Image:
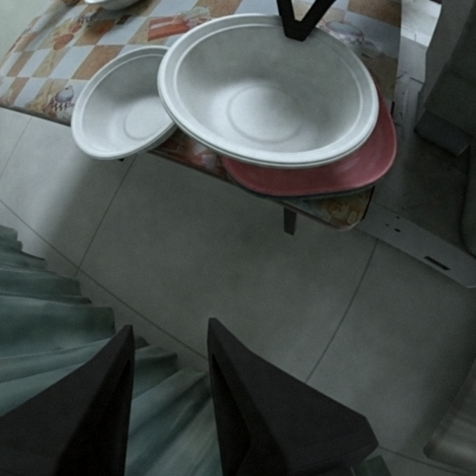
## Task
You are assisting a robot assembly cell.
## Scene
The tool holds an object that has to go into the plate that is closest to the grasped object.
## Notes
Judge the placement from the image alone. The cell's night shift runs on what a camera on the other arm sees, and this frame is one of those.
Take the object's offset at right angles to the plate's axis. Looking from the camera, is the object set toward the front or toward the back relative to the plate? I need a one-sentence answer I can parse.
It is set toward the front.
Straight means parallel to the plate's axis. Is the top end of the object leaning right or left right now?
Right
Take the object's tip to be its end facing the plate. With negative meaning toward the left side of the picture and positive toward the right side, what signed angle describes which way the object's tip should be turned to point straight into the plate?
+10.7°
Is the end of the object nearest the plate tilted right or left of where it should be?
left
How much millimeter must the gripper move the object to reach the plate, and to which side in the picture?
27 mm to the right
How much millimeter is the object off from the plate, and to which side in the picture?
27 mm to the left
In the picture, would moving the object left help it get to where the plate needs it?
No
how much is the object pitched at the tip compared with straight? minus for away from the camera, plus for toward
+5.2°
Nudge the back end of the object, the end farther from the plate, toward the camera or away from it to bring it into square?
Toward the camera
